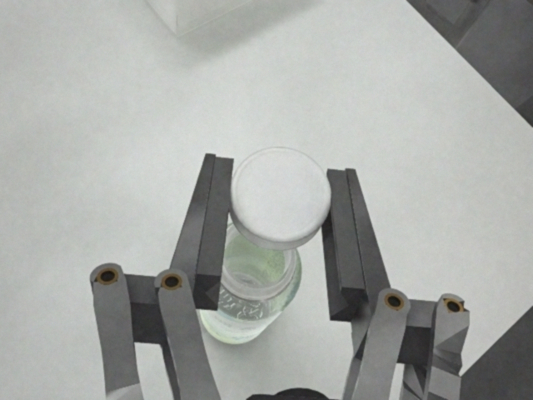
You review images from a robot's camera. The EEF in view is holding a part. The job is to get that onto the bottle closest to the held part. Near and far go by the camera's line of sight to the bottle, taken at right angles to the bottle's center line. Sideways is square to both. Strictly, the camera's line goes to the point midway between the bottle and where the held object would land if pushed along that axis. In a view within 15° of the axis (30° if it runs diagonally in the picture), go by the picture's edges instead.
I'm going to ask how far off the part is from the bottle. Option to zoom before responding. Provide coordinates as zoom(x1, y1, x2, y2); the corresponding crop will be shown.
zoom(130, 120, 350, 340)
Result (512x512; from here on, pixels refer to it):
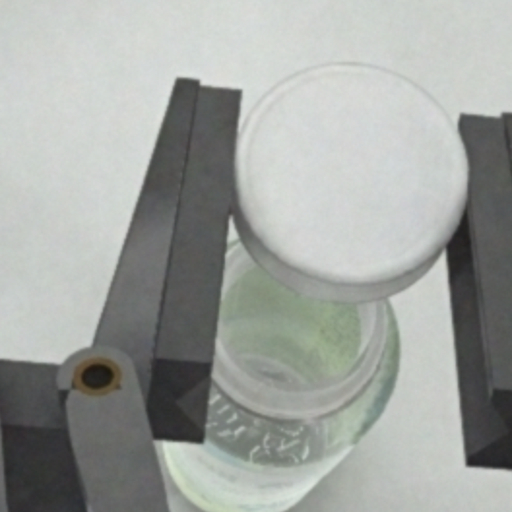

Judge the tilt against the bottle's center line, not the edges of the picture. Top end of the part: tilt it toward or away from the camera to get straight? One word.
away

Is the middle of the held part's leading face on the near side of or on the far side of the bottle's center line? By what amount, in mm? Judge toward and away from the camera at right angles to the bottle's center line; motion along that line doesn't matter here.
13 mm to the far side

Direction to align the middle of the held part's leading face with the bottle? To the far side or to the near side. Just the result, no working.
near side

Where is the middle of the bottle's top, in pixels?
(298, 305)

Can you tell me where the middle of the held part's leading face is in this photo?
(343, 192)

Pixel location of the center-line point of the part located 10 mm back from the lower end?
(350, 173)

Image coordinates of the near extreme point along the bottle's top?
(265, 386)

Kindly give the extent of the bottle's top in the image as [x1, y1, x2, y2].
[211, 223, 384, 391]

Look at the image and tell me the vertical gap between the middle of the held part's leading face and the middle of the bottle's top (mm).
32

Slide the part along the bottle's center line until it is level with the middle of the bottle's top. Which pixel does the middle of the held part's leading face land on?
(320, 249)

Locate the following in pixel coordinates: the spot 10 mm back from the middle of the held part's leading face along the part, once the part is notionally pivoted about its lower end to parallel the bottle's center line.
(352, 171)
